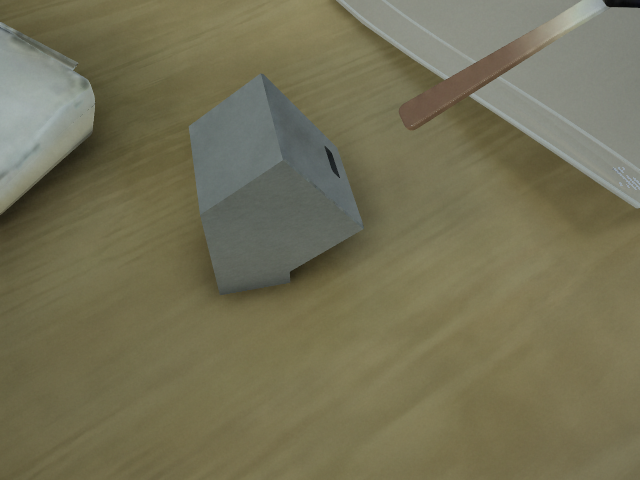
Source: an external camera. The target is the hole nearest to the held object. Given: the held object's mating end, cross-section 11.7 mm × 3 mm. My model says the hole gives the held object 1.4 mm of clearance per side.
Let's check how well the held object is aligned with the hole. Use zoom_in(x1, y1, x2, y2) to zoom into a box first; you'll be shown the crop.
zoom_in(290, 20, 510, 240)
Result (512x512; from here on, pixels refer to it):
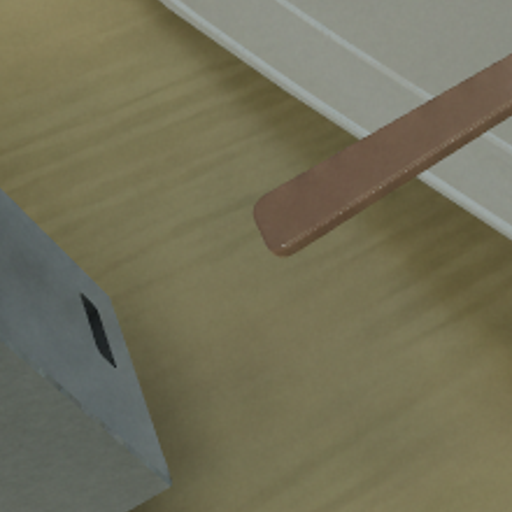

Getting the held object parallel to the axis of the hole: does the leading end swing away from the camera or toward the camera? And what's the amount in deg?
0°

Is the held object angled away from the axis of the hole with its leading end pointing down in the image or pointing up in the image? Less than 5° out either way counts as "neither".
neither

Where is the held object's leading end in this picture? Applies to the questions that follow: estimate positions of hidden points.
(261, 234)

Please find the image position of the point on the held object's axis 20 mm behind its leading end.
(377, 164)

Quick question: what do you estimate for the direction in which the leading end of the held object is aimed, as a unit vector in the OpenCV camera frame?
[-0.83, 0.46, 0.33]

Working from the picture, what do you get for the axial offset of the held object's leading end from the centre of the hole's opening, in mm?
30

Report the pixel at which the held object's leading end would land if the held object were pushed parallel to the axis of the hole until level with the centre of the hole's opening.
(104, 334)

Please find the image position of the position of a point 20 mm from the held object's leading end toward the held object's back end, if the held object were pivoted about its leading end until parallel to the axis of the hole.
(376, 161)

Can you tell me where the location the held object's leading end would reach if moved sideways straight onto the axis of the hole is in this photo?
(256, 228)
